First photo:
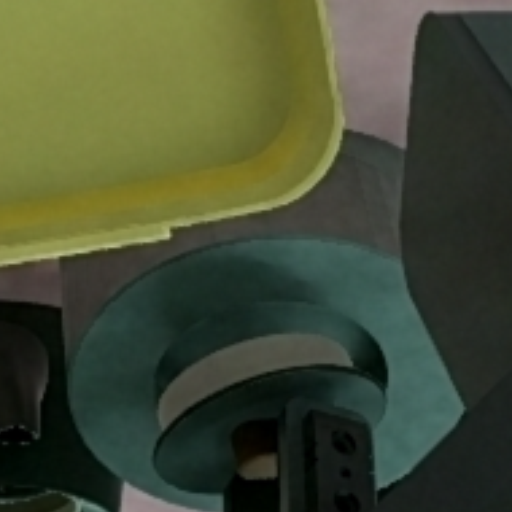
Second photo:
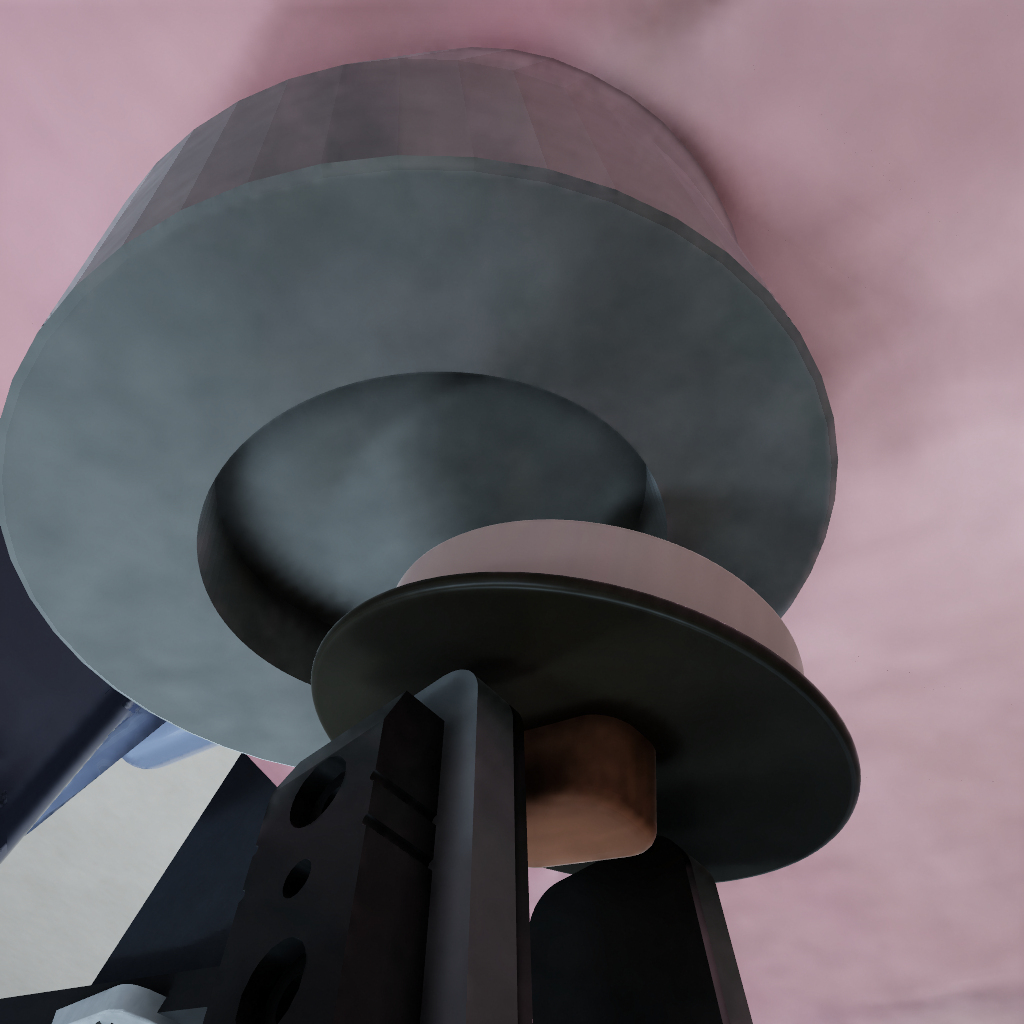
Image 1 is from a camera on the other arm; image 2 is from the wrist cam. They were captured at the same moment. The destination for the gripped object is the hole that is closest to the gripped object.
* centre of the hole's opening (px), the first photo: [270, 384]
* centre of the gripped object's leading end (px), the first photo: [252, 385]
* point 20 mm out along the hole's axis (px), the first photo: [280, 444]
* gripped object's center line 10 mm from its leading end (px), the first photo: [265, 421]
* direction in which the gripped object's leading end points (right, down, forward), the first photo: [-0.20, -0.71, 0.67]
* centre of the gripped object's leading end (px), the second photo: [587, 663]
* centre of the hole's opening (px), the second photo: [439, 569]
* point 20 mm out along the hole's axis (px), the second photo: [444, 695]
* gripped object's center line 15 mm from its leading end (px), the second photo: [564, 774]
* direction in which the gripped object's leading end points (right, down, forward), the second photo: [0.23, -0.69, 0.69]
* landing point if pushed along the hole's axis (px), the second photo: [569, 574]
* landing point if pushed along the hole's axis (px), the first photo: [245, 341]
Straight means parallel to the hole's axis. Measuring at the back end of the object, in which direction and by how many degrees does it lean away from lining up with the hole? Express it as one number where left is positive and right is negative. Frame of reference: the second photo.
+19°
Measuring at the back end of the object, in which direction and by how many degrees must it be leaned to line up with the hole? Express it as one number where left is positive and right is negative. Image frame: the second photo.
-19°
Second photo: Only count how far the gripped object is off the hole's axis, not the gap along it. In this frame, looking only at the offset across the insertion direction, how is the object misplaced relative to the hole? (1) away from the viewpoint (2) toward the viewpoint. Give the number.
1
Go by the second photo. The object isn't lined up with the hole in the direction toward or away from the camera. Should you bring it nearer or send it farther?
Nearer
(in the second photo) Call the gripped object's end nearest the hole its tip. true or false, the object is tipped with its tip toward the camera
true
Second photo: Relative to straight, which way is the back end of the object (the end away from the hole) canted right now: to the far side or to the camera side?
Far side
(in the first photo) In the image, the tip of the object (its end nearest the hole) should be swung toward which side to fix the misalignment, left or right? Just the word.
right
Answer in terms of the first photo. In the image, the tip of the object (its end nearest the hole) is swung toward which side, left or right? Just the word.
left
